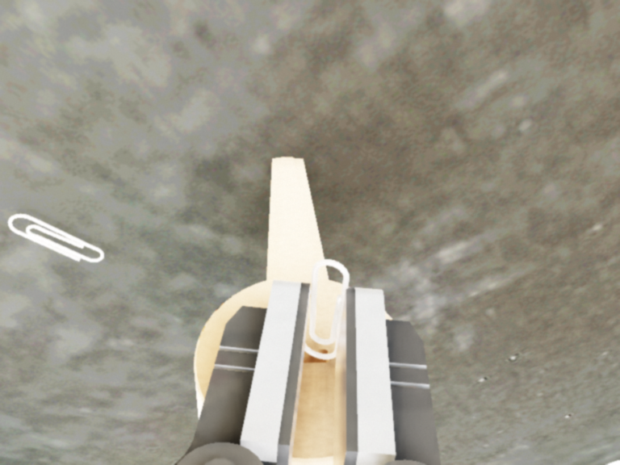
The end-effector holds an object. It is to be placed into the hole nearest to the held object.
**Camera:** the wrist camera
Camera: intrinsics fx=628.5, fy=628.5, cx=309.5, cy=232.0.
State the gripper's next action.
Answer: Twist the object 21.6° anticlockwise, as seen from its back end. Shift the object 0.0028 m to the left. Then push it straight in.

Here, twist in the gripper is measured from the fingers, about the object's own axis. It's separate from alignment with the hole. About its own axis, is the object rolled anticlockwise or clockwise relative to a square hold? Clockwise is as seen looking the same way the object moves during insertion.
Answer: clockwise
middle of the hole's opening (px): [304, 356]
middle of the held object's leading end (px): [318, 357]
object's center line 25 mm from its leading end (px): [327, 276]
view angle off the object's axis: 34.3°
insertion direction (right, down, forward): [-0.08, 0.71, 0.70]
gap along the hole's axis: 0.0008 m
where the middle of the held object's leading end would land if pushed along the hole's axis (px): [318, 359]
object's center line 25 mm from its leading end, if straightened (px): [330, 275]
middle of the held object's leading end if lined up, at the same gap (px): [304, 353]
